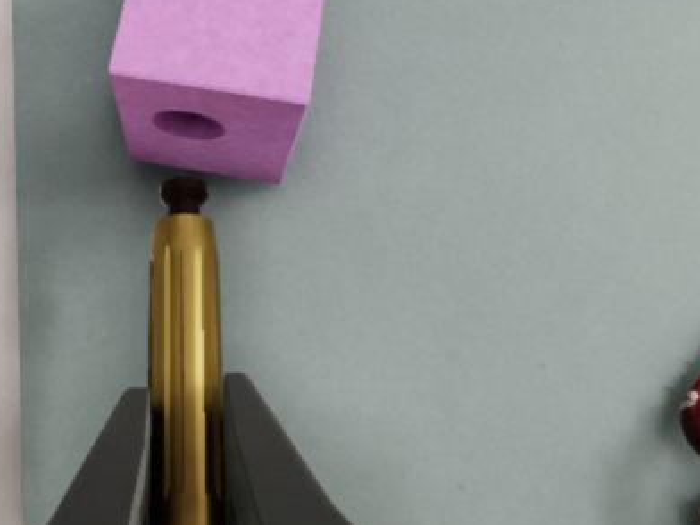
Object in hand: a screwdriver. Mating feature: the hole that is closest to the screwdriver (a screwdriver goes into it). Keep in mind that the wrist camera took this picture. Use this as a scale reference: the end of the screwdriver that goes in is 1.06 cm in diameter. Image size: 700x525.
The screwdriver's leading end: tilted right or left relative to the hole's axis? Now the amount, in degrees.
left, 10 degrees
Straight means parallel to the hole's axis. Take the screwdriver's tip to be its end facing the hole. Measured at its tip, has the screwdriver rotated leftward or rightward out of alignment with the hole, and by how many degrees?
Leftward, 10°
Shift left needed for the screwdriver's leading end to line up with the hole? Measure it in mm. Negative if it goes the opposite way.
1
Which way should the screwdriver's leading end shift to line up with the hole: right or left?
left
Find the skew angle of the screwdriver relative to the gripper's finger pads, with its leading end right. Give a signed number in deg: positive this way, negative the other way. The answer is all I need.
0
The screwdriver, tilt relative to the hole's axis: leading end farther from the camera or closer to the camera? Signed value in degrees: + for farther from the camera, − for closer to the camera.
12
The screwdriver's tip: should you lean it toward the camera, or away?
toward
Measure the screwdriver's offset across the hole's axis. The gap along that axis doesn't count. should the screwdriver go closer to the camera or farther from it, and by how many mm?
farther from the camera, 5 mm
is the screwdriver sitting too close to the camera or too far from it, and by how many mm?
too close to the camera, 5 mm
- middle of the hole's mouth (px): (188, 125)
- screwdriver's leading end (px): (183, 187)
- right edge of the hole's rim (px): (225, 132)
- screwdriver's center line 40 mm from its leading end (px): (186, 452)
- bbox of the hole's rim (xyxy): [151, 110, 225, 139]
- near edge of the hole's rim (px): (190, 112)
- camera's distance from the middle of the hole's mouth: 13.9 cm
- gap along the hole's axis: 12 mm
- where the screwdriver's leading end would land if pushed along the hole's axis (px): (196, 117)
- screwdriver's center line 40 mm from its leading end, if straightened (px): (134, 451)
